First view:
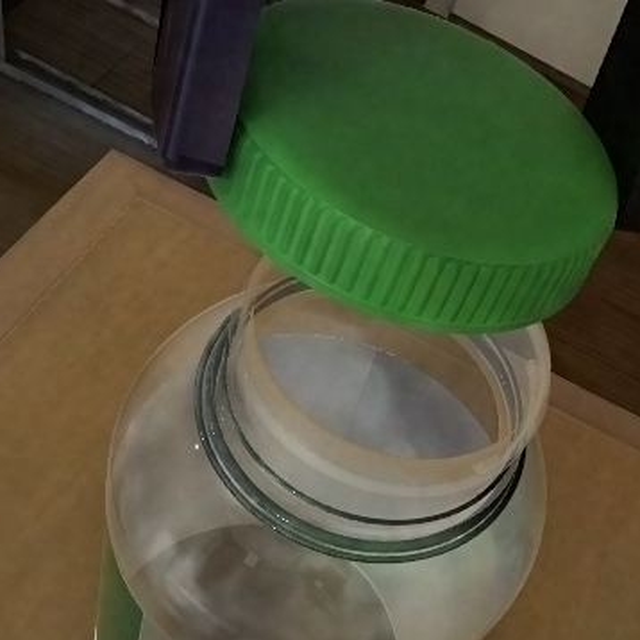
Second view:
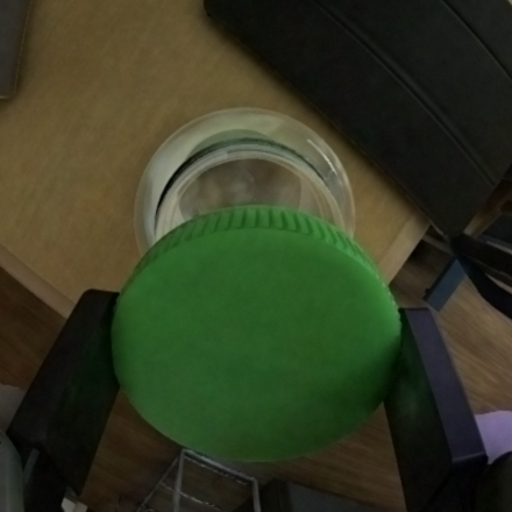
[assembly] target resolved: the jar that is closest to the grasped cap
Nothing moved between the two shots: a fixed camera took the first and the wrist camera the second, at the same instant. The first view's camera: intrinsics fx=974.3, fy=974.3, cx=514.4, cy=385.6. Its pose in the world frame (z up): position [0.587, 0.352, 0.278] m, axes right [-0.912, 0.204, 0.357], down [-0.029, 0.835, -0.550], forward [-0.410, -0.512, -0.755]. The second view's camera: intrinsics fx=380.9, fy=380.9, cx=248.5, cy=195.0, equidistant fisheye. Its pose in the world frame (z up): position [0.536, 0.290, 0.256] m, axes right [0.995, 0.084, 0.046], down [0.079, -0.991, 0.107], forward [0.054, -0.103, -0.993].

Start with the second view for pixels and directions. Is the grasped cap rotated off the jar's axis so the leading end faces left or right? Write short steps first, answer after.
Leading end at [255, 338]
10 mm back along its center line: [255, 365]
If it were straight, that would be at [258, 362]
The difference has a component of 4.3 px left
At about 5.19 px/mm, that's 4.3 / 5.19 = 0.8 mm
Its rear end leans asin(0.8 / 10) = 5° that way, so its leading end points right
Answer: right
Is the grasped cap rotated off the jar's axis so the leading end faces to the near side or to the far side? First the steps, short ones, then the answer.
If it were straight, the grasped cap would be seen about 28° from end-on
It's seen about 33° from end-on
Its rear end leans 33 - 28 = 5° to the far side, so its leading end points to the near side
Answer: near side
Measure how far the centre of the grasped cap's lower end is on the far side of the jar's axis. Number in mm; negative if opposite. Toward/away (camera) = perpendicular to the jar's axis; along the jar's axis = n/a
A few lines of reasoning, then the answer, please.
The second view: leading end at [255, 338], jar at [251, 251]
The first view: leading end at [407, 182], jar at [406, 328]
Let g be the gap along the axis, d the offset away from the second view's camera, and s the offset to the right in the second view
s ≈ -2.3 mm
In the second view it looks 18.9 mm out along the axis: 0.26 g + 0.97 d + 0.05 s = 18.9
In the first view it looks 19.6 mm out along the axis: 0.65 g + 0.57 d - 0.5 s = 19.6
Solving: g = 14.6 mm, d = 15.7 mm
Answer: 15.7
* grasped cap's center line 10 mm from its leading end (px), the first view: [430, 127]
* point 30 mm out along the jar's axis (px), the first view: [470, 188]
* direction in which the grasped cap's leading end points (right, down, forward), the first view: [-0.39, 0.62, 0.68]
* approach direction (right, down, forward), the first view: [-0.36, 0.55, 0.75]
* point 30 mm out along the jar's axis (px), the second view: [261, 296]
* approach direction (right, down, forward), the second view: [-0.05, -0.11, 0.99]
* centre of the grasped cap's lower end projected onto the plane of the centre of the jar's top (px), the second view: [252, 312]
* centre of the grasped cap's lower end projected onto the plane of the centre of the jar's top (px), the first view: [382, 247]
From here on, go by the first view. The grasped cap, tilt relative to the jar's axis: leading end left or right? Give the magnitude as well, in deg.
left, 1°
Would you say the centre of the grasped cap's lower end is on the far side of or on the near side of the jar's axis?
far side
